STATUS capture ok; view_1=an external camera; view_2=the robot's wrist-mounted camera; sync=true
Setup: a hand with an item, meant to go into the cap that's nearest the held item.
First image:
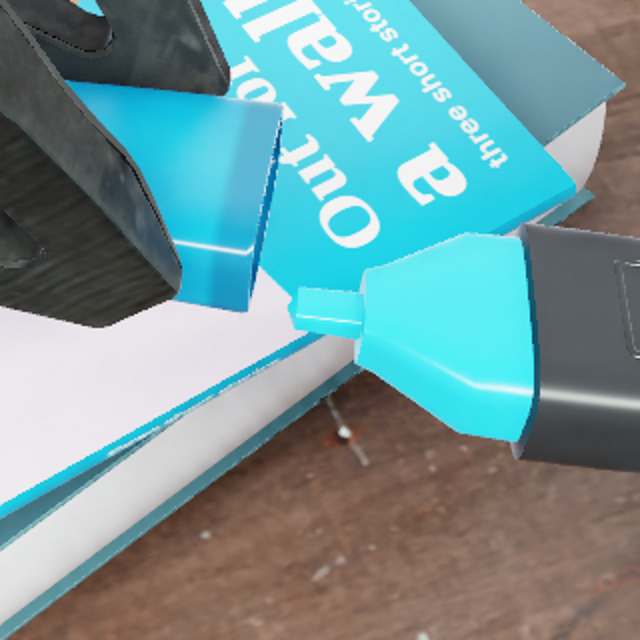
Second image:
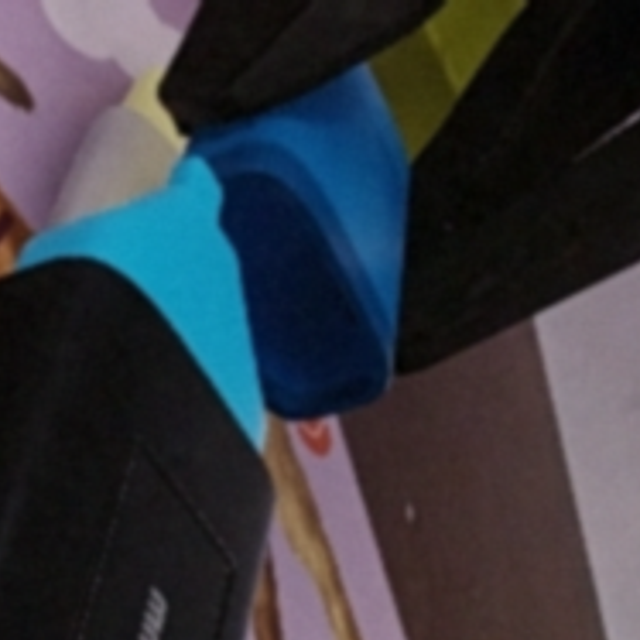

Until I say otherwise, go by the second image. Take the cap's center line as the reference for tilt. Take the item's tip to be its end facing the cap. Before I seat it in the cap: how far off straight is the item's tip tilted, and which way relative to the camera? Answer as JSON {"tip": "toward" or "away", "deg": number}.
{"tip": "toward", "deg": 6}
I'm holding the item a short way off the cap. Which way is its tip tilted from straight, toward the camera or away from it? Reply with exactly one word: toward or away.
toward
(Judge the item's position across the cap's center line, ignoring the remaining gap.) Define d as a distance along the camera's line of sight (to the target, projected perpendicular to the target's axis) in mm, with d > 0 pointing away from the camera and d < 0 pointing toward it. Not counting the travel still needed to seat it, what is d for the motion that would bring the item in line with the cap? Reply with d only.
14.2
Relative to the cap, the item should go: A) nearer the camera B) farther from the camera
B
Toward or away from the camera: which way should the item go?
Away from the camera
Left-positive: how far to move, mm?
-8.9 mm
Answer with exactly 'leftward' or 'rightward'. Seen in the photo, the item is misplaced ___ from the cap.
leftward
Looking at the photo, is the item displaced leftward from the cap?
Yes
